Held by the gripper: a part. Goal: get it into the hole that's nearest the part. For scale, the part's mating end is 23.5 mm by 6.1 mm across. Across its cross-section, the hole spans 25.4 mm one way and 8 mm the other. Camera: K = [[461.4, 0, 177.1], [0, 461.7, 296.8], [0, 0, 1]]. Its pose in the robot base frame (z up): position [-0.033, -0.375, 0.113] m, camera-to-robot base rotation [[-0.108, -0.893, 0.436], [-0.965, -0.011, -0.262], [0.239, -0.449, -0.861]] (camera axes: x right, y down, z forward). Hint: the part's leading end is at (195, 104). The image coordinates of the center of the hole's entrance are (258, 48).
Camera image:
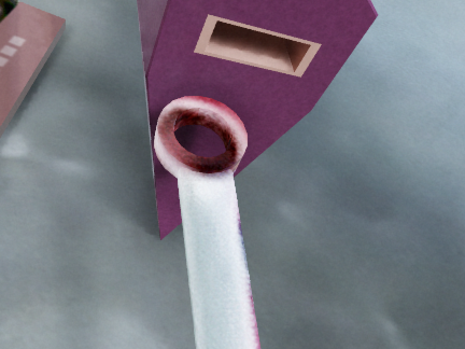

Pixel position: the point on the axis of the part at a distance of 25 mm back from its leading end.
(206, 183)

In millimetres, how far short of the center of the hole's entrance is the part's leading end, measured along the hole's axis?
2.6 mm

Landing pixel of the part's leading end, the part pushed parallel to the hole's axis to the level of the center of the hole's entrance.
(194, 97)

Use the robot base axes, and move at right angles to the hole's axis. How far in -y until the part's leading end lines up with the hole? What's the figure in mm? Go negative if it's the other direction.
11.8

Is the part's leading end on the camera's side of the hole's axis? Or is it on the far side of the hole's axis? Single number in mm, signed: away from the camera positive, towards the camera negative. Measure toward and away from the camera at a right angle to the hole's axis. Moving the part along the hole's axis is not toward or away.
8.4

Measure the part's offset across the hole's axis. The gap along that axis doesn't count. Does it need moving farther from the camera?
No.

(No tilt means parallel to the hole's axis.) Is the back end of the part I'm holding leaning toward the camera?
No.

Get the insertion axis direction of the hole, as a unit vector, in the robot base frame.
[1.00, 0.00, 0.00]

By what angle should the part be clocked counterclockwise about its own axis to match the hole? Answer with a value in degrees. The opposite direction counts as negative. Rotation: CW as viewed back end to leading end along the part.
-8

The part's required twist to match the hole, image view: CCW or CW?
CW

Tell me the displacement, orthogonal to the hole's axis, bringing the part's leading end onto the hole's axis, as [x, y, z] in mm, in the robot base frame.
[0.0, -11.8, 16.5]
